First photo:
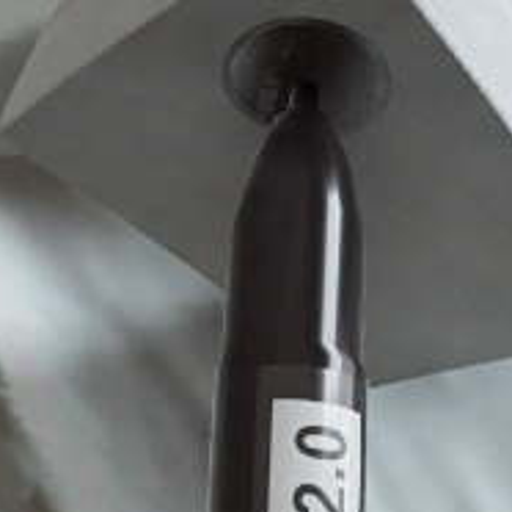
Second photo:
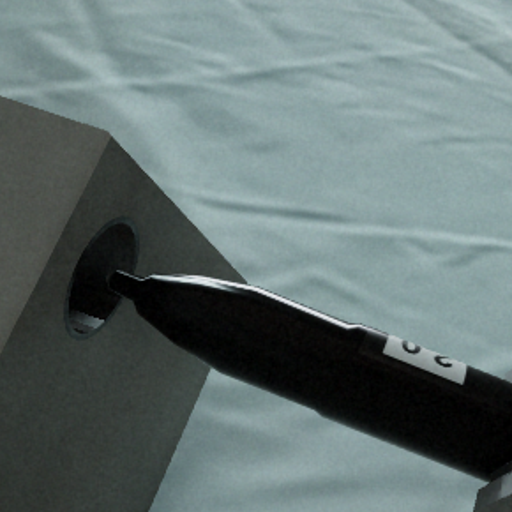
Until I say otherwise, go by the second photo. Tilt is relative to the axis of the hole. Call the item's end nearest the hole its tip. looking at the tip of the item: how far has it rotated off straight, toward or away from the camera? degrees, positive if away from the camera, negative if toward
-10°
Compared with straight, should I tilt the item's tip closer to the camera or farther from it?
Farther from the camera.
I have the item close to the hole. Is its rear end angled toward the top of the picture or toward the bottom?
Bottom
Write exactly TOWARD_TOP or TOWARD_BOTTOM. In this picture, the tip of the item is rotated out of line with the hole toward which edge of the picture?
TOWARD_TOP
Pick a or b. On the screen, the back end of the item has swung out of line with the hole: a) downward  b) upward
a
